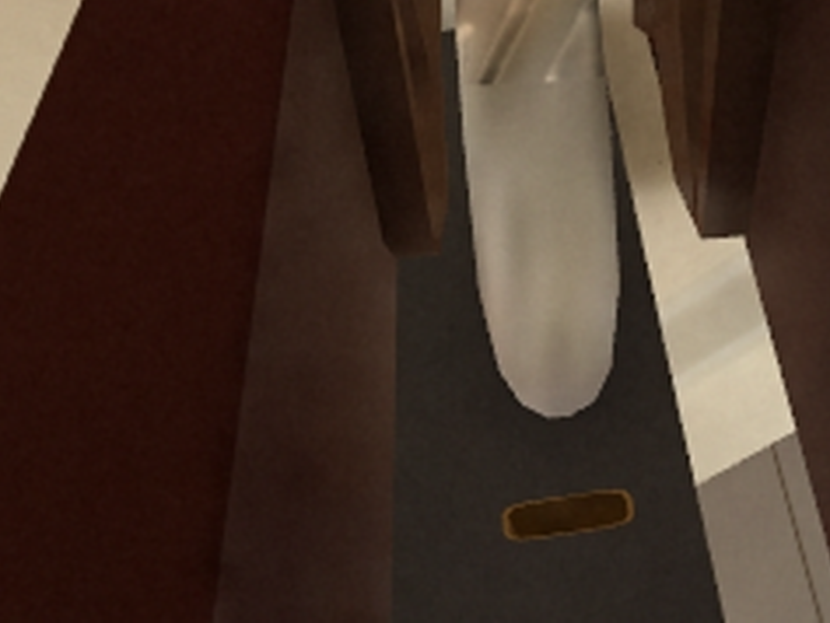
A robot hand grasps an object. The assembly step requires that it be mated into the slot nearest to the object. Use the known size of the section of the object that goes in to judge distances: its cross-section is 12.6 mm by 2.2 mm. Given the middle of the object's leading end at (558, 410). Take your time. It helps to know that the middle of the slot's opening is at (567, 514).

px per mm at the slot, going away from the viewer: 11.3
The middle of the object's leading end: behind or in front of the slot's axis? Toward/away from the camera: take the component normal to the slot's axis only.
in front
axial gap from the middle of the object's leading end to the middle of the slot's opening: 29.5 mm
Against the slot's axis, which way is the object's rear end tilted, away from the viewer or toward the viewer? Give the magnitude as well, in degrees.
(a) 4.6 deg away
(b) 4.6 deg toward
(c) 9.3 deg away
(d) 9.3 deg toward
c
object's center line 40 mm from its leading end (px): (532, 73)
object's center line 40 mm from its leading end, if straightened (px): (480, 166)
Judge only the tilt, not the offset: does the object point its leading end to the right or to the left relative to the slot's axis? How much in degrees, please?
left, 9.5 deg
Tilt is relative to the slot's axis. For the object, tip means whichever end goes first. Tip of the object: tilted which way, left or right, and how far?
9.5° to the left
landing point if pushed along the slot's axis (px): (598, 535)
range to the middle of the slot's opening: 15.1 cm
